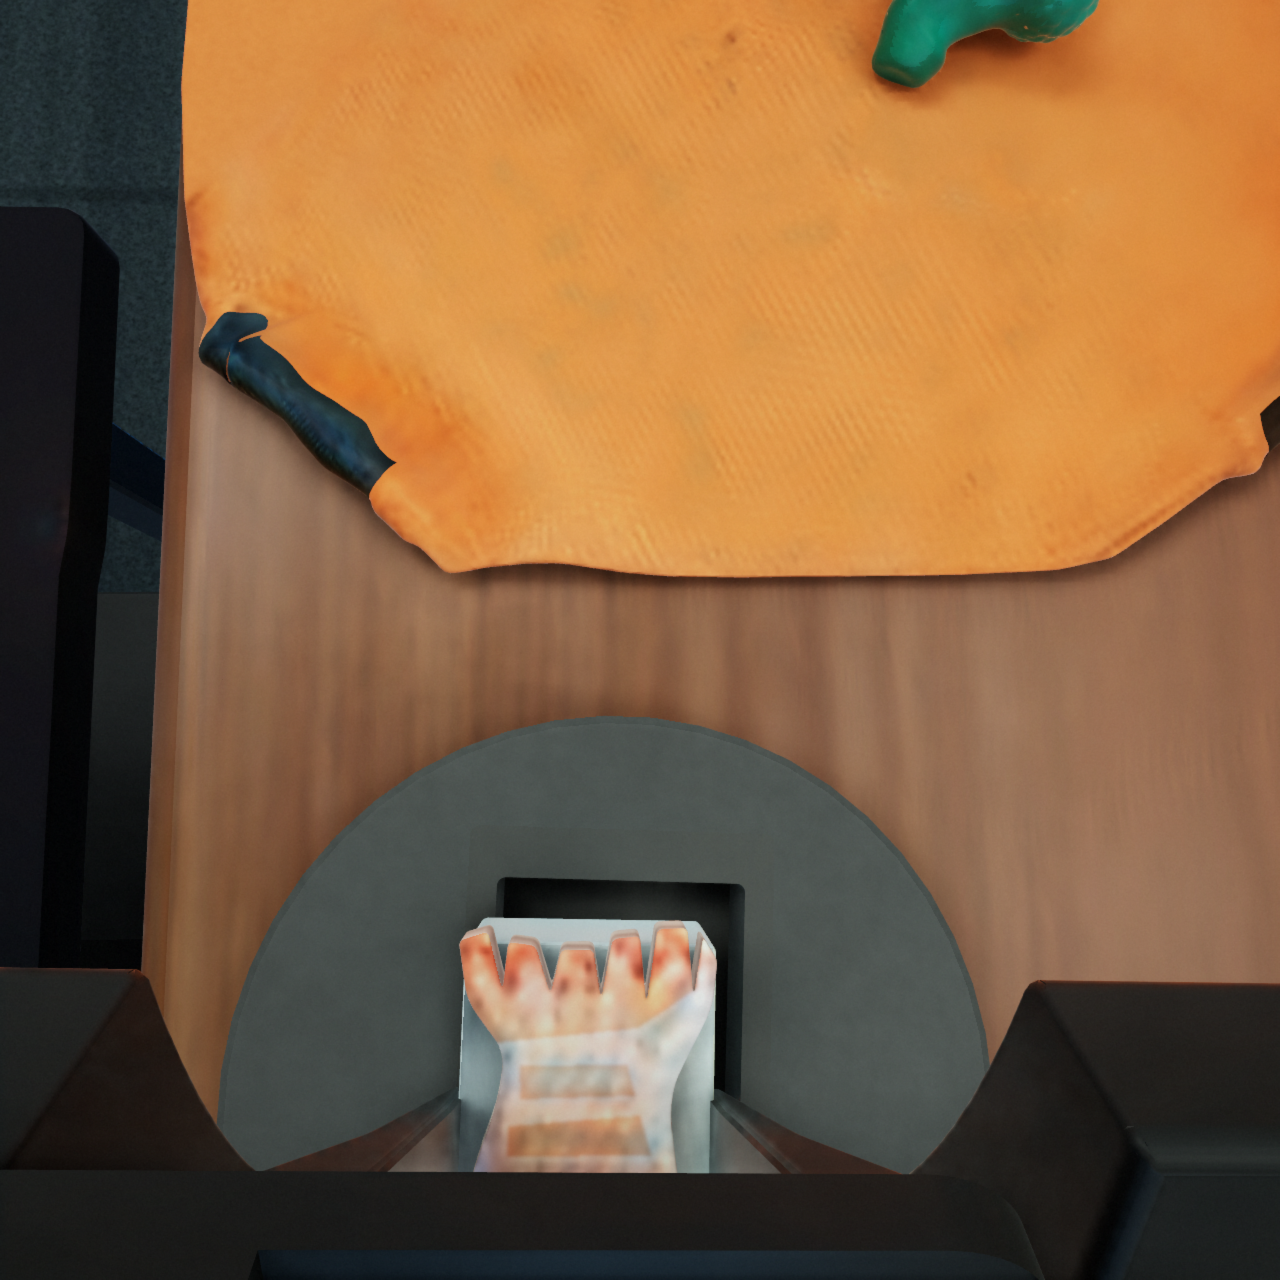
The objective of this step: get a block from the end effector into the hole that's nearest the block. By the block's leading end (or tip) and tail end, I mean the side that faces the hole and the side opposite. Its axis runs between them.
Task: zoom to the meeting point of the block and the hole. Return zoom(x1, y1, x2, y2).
zoom(310, 680, 900, 1270)
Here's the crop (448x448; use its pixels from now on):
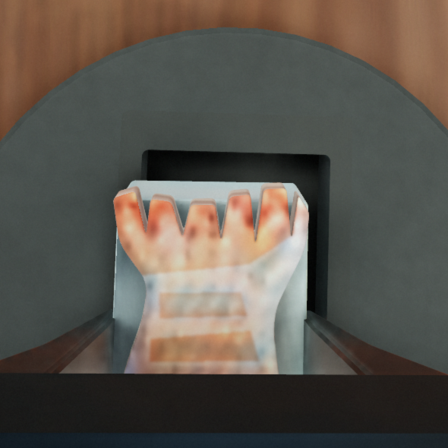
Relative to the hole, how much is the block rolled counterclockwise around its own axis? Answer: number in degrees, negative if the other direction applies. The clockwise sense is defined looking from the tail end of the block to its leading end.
+0.6
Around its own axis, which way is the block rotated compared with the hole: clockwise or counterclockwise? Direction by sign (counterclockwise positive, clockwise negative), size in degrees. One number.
+0.6
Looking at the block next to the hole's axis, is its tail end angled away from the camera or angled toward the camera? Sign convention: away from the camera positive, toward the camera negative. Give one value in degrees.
0.0
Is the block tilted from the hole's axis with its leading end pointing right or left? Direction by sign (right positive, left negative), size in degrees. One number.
+0.4
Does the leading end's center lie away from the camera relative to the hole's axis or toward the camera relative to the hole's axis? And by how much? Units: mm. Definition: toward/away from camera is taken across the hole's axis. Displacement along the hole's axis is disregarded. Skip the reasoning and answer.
2.9 mm away
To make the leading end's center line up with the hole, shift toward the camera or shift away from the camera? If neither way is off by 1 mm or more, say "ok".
Toward
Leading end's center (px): (209, 341)
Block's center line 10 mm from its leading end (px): (208, 360)
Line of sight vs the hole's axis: 19.2 deg
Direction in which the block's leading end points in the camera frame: [-0.05, 0.11, 0.99]
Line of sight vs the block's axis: 20.3 deg
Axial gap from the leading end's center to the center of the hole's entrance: 1.2 mm
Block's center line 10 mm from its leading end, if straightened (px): (209, 360)
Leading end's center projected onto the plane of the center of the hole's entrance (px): (209, 339)
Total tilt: 0.4 deg
